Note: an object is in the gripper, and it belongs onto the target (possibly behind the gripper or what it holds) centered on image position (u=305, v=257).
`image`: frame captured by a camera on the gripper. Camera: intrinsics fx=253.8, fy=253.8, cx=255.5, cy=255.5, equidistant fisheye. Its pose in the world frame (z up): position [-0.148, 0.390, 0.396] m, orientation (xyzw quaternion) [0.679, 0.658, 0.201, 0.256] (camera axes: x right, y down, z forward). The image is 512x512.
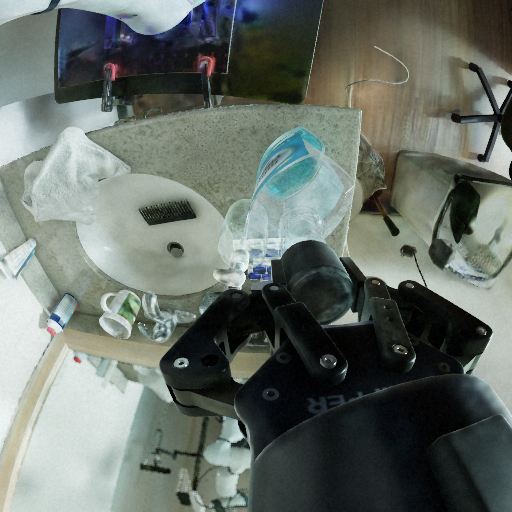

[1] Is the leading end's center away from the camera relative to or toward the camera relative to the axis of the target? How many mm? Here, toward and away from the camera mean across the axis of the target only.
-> 2.6 mm toward
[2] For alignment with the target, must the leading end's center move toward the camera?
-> No
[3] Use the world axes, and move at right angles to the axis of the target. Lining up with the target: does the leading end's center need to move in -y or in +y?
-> -y
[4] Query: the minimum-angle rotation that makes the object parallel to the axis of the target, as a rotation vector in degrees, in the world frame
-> [3, 16, 0]
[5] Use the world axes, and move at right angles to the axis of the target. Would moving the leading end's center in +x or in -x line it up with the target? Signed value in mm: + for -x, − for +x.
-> -2.9
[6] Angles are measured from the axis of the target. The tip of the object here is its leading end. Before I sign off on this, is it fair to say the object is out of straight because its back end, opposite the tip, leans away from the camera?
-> No
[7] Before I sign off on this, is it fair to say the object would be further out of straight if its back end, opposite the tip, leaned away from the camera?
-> No
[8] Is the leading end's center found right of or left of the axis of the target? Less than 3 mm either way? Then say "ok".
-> ok
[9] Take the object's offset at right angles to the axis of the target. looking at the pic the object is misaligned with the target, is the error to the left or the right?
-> to the right
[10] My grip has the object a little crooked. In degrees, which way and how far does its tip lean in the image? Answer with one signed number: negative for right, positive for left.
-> 5.8°
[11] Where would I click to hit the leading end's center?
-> [308, 267]
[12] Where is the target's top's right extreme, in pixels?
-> [327, 254]
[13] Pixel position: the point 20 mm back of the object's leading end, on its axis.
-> [314, 281]
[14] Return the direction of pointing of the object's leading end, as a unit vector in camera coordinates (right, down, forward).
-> [0.02, -0.37, 0.93]
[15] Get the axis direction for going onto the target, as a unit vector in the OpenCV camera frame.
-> [0.06, -0.61, 0.79]
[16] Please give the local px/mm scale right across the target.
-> 1.3
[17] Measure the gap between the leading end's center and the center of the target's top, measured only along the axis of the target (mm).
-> 15.5
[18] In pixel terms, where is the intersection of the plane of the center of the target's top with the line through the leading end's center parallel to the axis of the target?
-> [306, 254]
